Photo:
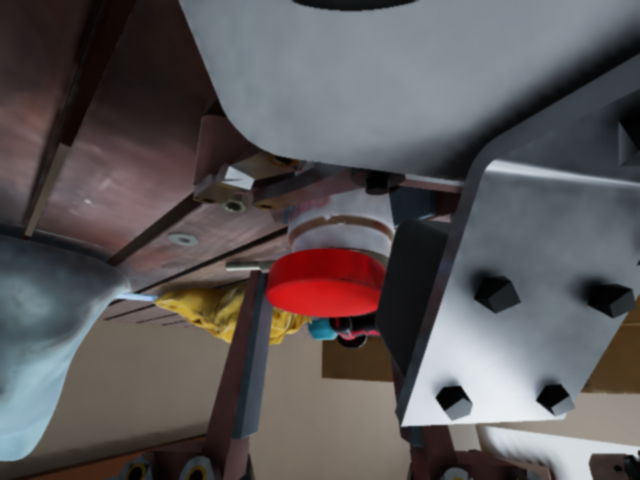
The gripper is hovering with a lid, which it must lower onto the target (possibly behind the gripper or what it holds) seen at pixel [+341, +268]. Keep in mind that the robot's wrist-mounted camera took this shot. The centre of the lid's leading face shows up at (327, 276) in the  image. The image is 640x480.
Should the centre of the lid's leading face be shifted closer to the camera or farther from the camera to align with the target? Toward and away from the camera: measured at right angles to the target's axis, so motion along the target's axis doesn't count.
farther
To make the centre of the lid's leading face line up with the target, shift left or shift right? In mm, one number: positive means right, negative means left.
7.2
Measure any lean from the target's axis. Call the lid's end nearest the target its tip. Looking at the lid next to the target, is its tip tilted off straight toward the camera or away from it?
Its tip is tilted off away from the camera.
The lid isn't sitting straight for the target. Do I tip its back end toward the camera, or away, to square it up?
Away
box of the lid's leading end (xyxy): [269, 247, 386, 295]
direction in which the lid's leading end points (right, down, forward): [0.02, -0.85, 0.53]
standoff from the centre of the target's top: 5.5 mm
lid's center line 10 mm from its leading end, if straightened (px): (327, 297)
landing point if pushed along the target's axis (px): (327, 266)
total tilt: 6 degrees
